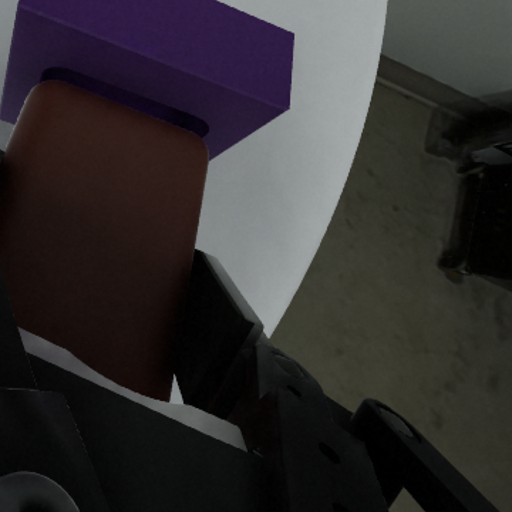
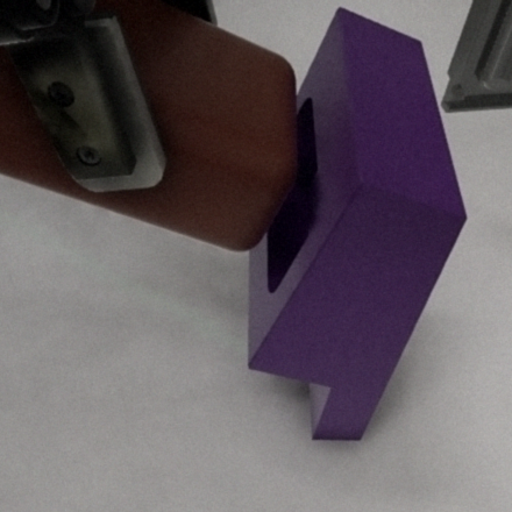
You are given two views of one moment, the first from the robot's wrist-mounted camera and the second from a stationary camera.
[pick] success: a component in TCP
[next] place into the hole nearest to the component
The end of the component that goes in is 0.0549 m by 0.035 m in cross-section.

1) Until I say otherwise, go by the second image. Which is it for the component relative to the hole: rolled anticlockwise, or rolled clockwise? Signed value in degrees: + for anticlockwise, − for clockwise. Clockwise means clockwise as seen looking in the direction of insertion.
0

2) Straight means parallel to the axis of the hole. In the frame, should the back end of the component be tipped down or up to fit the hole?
down

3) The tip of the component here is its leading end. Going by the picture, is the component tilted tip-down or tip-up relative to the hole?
tip-down

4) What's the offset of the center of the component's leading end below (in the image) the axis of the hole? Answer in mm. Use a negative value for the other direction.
-7.6

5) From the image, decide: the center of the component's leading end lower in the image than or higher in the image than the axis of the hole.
Higher

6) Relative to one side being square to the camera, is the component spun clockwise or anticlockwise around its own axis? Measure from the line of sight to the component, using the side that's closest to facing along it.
Clockwise

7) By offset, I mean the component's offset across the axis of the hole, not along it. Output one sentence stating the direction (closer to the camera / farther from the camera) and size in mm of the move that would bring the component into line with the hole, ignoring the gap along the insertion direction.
Move it 3.5 mm farther from the camera.

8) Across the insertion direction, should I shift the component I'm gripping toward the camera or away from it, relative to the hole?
I should shift it away from the camera.
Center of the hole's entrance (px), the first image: (117, 117)
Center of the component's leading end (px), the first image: (115, 123)
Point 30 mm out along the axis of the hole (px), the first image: (94, 202)
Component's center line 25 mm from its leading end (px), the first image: (94, 197)
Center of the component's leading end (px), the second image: (279, 161)
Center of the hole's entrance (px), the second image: (289, 193)
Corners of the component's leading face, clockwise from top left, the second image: (300, 71), (302, 177), (257, 255), (261, 148)
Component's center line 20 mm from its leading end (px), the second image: (211, 134)
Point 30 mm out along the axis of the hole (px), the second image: (189, 161)
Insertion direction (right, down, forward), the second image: [0.92, 0.21, 0.33]
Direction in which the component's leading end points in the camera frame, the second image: [0.91, 0.25, 0.34]
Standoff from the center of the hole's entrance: 6.6 mm
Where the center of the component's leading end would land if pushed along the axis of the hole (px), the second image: (301, 168)
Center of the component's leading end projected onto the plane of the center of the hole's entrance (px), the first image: (120, 105)

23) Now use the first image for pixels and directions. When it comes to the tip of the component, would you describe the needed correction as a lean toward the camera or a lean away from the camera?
Toward
